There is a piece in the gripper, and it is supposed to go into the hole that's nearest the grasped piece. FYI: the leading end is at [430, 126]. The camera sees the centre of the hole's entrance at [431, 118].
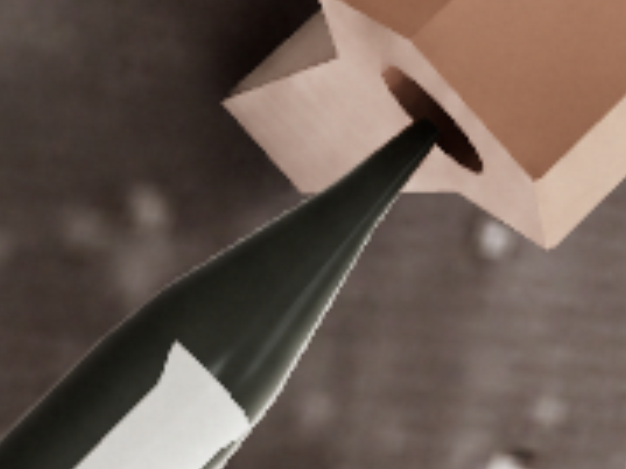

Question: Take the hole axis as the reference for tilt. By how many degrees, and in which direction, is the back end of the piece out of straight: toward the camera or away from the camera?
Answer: 5°, toward the camera
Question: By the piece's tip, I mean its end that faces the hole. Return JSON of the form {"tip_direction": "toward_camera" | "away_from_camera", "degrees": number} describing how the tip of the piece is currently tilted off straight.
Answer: {"tip_direction": "away_from_camera", "degrees": 5}
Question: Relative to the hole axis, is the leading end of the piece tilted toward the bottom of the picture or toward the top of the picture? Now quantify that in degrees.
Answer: up, 2°
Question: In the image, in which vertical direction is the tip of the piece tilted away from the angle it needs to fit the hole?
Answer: Up
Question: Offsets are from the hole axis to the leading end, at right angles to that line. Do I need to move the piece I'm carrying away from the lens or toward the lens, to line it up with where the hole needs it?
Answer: I need to move it away from the lens.
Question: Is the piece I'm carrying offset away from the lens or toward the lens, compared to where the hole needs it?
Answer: It's offset toward the lens.
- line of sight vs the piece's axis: 73°
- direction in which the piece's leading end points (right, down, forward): [0.67, -0.64, 0.37]
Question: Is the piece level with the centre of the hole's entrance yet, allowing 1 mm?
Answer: yes
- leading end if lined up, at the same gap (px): [421, 128]
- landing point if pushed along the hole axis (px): [440, 117]
